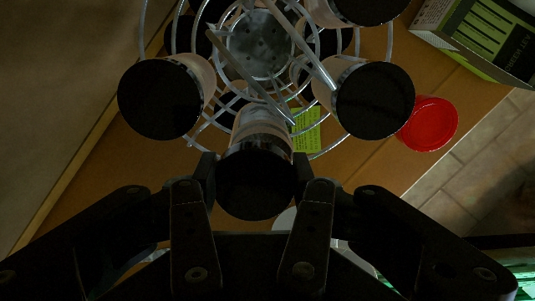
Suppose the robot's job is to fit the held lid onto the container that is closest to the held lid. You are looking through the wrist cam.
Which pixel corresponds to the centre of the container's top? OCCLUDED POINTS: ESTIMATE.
(261, 156)
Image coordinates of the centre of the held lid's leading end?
(254, 176)
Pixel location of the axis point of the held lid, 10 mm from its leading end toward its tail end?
(254, 185)
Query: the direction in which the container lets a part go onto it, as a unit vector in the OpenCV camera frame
[-0.04, -0.34, 0.94]
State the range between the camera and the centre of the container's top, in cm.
19.9 cm
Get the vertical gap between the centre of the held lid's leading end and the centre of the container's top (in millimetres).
23.7
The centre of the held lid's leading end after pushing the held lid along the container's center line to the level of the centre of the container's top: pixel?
(254, 160)
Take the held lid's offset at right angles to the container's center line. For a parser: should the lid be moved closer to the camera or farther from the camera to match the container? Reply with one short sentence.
It should be moved closer to the camera.
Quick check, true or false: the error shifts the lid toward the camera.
False
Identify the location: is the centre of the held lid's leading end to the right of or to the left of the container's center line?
Left
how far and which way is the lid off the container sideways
4.5 mm left
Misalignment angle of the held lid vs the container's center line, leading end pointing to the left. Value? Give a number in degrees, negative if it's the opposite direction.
-1
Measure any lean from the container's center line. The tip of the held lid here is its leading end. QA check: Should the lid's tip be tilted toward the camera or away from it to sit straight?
The tip should be tilted 4° away from the camera.
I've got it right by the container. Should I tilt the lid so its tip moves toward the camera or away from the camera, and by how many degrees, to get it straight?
Tip away from the camera, 4°
